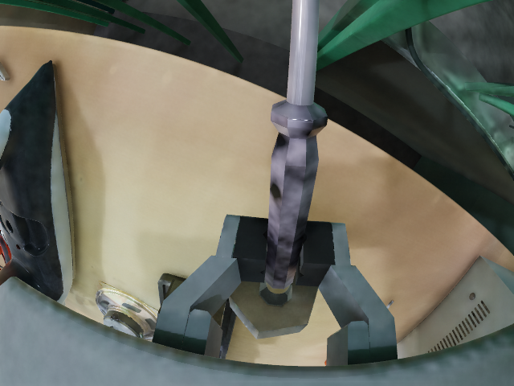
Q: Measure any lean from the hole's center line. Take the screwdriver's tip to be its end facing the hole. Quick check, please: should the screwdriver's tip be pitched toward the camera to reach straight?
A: No
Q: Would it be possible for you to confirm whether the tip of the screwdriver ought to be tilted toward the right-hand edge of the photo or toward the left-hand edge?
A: It ought to be tilted toward the left-hand edge.
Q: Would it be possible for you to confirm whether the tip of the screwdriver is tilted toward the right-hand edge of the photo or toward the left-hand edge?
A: It is tilted toward the right-hand edge.
